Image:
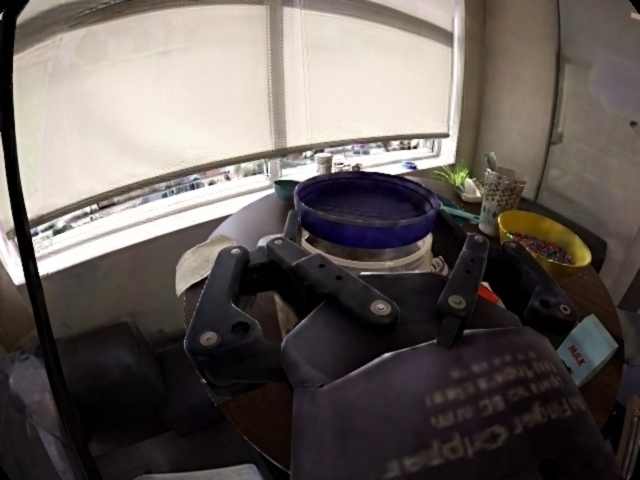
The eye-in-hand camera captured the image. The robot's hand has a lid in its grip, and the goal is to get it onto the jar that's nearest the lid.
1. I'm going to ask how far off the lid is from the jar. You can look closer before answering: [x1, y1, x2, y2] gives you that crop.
[250, 130, 510, 390]
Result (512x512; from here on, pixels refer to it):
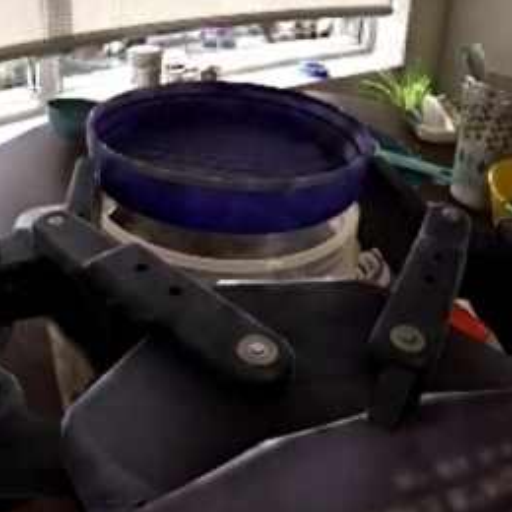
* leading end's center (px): (226, 164)
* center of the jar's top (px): (225, 183)
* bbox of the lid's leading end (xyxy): [91, 118, 360, 237]
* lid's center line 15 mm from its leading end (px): (229, 122)
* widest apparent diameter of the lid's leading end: 270 px
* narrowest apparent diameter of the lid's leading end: 116 px
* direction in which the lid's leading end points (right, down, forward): [0.01, 0.86, 0.50]
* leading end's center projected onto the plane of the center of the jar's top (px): (225, 176)
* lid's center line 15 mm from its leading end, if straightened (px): (229, 122)

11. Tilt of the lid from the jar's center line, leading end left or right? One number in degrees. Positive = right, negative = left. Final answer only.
+0.2

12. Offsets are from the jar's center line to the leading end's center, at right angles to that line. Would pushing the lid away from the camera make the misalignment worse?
Yes
